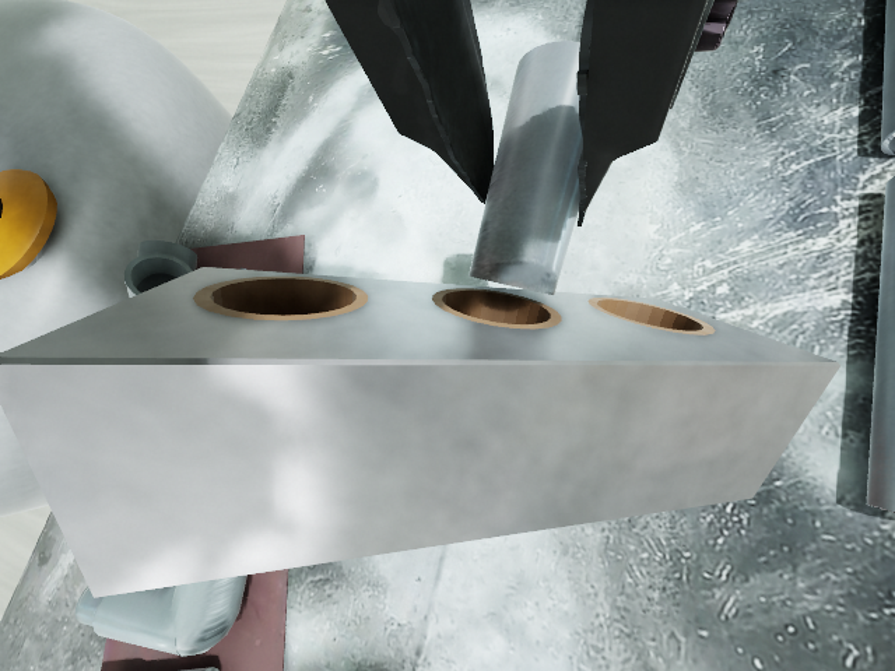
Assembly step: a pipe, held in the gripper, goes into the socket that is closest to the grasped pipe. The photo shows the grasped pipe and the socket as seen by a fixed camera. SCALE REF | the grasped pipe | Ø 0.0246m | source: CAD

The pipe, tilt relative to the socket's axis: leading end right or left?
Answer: left
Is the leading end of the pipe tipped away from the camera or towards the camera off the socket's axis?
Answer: towards
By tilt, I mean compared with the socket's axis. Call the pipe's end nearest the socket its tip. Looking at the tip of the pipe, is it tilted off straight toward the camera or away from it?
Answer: Toward
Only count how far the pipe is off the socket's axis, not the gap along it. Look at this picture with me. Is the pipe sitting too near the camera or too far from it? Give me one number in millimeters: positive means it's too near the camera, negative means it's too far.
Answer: -13.3 mm
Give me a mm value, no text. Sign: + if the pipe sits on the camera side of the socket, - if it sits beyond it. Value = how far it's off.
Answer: -13.3
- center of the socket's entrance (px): (495, 305)
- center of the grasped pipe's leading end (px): (510, 285)
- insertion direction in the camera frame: [-0.12, 0.92, 0.37]
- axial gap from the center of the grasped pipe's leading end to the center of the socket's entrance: 0.0029 m
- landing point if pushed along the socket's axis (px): (508, 295)
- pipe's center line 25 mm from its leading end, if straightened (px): (529, 190)
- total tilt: 11°
